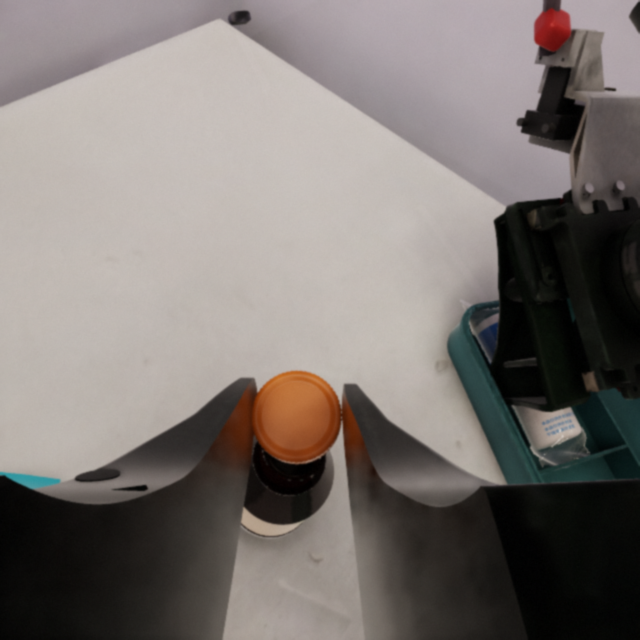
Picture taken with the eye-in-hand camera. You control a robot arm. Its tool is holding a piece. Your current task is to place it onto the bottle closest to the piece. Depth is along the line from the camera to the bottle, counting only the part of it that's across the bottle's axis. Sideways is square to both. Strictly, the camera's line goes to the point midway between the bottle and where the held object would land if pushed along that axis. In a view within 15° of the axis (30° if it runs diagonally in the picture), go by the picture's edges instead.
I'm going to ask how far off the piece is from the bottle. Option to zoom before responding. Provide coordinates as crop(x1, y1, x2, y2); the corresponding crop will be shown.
crop(230, 350, 380, 500)
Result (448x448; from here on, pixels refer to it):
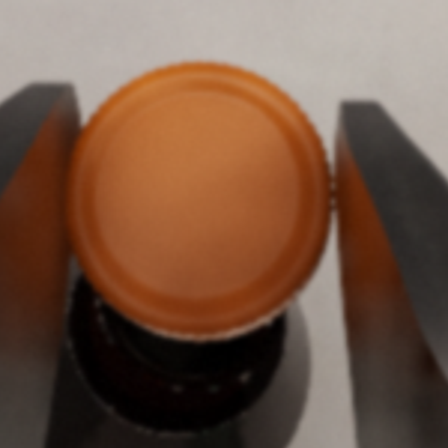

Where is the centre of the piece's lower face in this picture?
(203, 207)

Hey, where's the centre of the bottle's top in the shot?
(194, 288)

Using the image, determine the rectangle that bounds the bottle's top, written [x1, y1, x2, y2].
[99, 196, 288, 387]

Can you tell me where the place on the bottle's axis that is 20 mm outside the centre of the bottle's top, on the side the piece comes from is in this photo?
(220, 240)

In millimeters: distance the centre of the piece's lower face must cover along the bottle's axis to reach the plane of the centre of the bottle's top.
18.6 mm

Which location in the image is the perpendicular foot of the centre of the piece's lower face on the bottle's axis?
(218, 244)

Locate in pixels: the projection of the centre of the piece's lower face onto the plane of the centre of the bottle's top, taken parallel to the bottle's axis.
(182, 255)

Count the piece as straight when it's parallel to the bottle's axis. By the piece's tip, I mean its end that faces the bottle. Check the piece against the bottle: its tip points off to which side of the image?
Right

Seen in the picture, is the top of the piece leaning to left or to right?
left

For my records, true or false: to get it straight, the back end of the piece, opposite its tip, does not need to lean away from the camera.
False

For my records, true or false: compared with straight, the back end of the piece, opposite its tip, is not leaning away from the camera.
True

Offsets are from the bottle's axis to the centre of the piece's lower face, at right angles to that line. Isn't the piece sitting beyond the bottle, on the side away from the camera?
Yes

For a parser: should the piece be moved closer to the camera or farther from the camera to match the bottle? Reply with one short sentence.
It should be moved closer to the camera.

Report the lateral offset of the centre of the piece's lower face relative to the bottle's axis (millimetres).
4.5 mm
